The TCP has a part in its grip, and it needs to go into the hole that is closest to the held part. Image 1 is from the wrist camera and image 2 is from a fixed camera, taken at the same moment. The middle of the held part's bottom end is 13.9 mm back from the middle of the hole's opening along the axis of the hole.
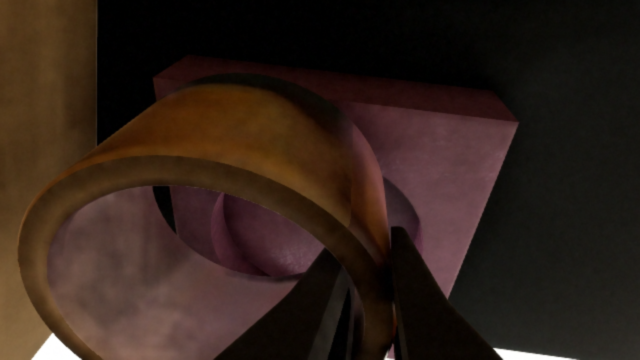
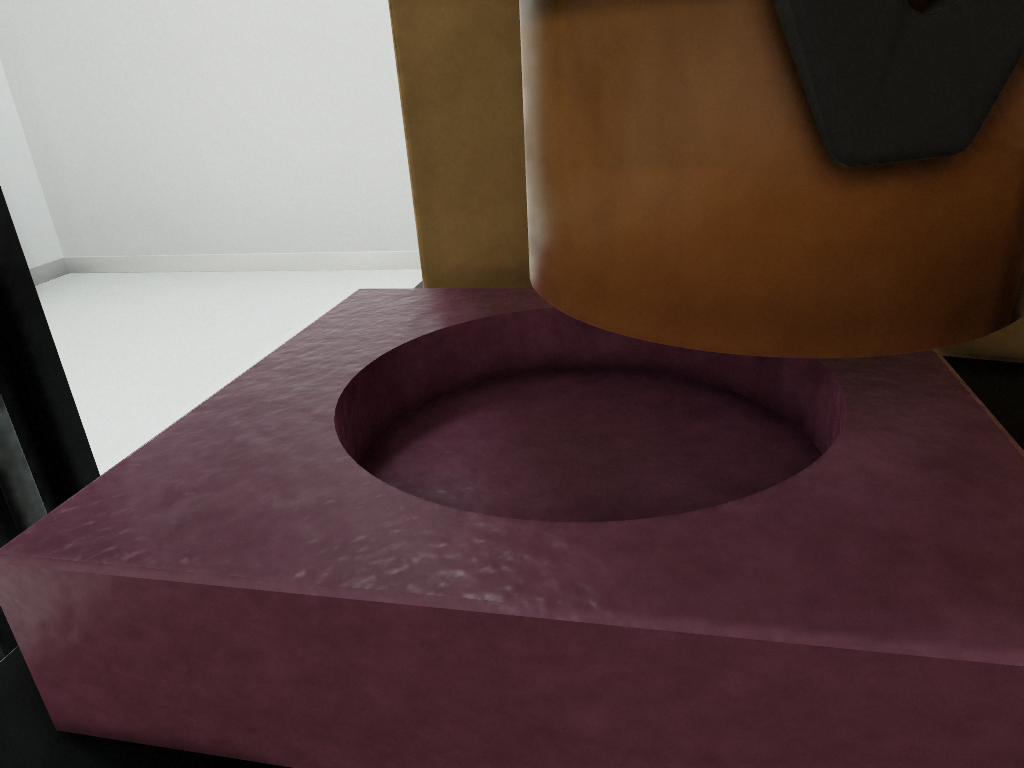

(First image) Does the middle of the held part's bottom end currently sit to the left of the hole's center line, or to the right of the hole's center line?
left
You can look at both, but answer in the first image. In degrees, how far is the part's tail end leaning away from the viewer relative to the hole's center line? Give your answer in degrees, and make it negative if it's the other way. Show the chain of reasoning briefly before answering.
If it were straight, the part would be seen about 38° from end-on
It's seen about 37° from end-on
Its tail end leans 38 - 37 = 1° toward the viewer, so its leading end points away from the viewer
=> -1
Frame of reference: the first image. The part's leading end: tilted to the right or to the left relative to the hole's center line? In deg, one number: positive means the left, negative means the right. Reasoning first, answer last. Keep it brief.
Leading end at (256, 199)
30 mm back along its center line: (229, 263)
If it were straight, that would be at (228, 264)
The difference has a component of 1.2 px to the right
At about 3.84 px/mm, that's 1.2 / 3.84 = 0.3 mm
Its tail end leans asin(0.3 / 30) = 1° that way, so its leading end points to the left
=> 1
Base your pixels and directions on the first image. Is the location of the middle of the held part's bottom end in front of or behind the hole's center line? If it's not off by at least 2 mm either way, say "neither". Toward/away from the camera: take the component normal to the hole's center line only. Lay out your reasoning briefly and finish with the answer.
The first image: leading end at (256, 199), hole at (314, 247)
The second image: leading end at (757, 270), hole at (580, 380)
Let g be the gap along the axis, d the offset away from the first image's camera, and s the offset to the right in the first image
s ≈ -25.0 mm
In the first image it looks -12.1 mm out along the axis: 0.68 g + 0.73 d + 0.09 s = -12.1
In the second image it looks 32.8 mm across the axis (right is positive): -0.96 d - 0.3 s = 32.8
Solving: g = 13.8 mm, d = -26.4 mm
=> in front
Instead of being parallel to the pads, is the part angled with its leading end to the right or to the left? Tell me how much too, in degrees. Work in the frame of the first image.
3° left
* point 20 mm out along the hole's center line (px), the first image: (308, 285)
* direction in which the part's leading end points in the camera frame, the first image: [0.09, -0.52, 0.85]
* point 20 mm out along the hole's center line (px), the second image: (577, 269)
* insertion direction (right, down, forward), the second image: [0.07, 0.91, 0.40]
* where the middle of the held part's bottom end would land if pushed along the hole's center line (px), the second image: (752, 341)
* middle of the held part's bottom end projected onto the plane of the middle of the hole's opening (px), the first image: (265, 176)
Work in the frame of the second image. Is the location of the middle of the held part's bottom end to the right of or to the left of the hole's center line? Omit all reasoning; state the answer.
right
